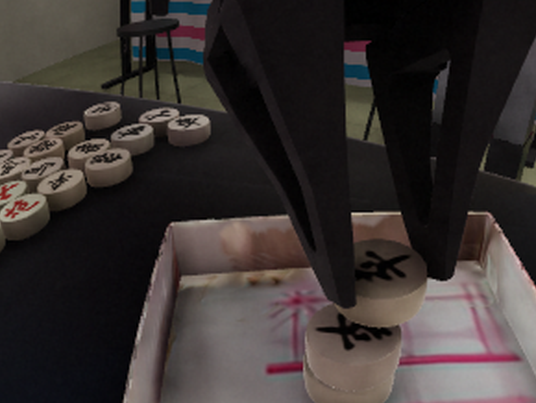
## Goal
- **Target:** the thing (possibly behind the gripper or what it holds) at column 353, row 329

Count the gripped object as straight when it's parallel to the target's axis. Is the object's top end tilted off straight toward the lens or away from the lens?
Toward the lens, 4 degrees.
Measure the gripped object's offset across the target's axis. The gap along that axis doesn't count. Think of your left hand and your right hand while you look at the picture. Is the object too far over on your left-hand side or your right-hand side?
It's too far over on the right-hand side.
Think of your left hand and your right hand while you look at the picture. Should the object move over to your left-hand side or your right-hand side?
It should move over to the left-hand side.
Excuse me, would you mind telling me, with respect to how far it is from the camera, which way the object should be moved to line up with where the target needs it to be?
Nearer the camera
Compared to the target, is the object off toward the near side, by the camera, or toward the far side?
Toward the far side, 11.1 mm.
